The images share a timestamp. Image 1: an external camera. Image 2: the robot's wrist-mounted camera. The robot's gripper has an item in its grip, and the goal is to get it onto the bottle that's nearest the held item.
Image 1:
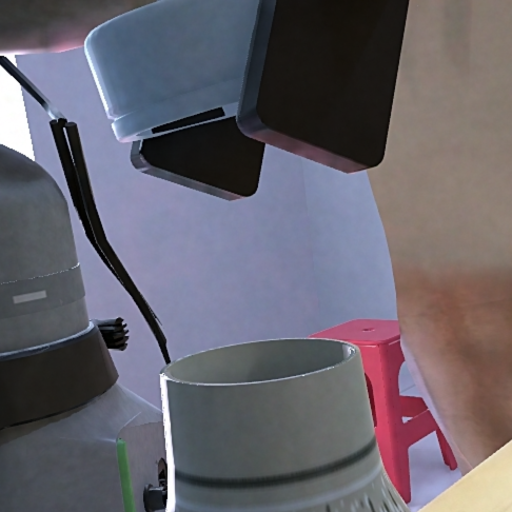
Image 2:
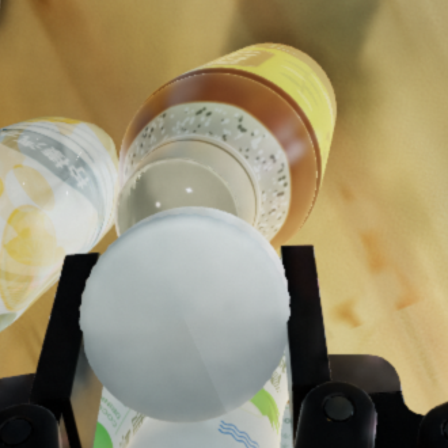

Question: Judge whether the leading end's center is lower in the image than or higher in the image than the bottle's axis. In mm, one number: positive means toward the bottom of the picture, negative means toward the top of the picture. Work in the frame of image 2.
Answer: 7

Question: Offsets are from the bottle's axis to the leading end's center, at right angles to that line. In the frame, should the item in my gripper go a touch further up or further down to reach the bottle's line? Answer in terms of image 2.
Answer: up

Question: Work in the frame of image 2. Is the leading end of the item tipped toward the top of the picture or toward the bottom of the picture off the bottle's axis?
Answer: Down

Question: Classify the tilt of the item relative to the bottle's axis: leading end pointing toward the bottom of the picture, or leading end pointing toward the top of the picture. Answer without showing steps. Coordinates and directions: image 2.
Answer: Down

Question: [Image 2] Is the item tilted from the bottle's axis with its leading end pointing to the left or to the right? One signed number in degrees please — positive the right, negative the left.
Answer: -6

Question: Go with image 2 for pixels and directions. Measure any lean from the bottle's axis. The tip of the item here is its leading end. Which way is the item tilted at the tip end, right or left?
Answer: Left

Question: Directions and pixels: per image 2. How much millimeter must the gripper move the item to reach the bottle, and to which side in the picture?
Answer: 11 mm to the left

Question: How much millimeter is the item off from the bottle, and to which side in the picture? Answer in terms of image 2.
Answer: 11 mm to the right

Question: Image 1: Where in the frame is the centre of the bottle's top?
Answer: (261, 359)

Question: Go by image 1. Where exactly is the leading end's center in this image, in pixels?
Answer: (236, 109)

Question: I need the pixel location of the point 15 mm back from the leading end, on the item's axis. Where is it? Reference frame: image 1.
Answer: (203, 15)

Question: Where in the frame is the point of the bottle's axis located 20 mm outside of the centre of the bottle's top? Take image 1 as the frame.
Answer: (245, 236)

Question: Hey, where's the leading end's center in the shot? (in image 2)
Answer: (193, 303)

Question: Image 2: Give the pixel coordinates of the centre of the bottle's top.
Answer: (178, 219)

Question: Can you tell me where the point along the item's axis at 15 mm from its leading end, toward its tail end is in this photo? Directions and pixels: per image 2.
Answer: (185, 318)

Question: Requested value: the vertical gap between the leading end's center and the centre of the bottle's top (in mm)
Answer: 39 mm

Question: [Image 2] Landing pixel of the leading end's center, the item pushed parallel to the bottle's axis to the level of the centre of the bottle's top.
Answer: (225, 246)

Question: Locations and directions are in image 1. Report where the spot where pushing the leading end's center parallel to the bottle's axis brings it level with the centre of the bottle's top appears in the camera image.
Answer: (267, 342)
